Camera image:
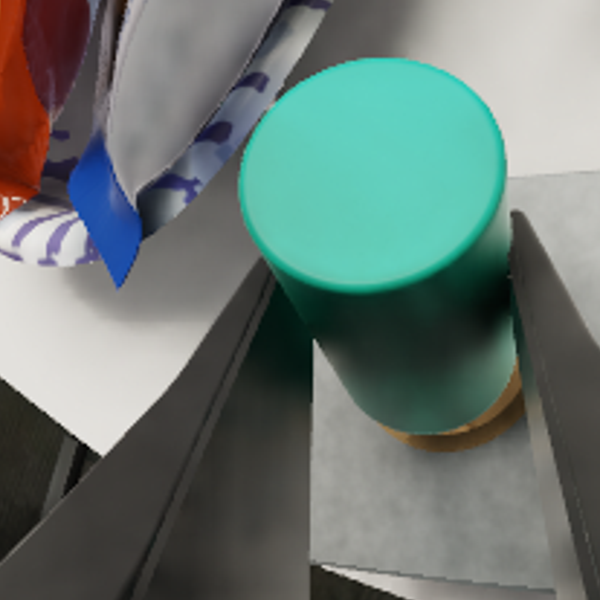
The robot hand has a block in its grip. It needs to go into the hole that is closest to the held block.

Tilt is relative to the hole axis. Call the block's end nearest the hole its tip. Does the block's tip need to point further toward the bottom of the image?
No

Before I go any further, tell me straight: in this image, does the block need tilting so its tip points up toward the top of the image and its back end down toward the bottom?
Yes

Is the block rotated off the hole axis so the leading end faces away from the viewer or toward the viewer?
Away

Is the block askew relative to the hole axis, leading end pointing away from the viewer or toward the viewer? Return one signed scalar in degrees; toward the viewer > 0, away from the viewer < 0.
-16.4
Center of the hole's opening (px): [447, 338]
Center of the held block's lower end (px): [427, 349]
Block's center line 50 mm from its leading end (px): [380, 206]
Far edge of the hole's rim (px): [369, 314]
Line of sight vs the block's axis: 20.3 degrees
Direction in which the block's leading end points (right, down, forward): [0.08, 0.43, 0.90]
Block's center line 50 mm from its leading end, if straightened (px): [236, 289]
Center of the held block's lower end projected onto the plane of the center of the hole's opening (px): [447, 355]
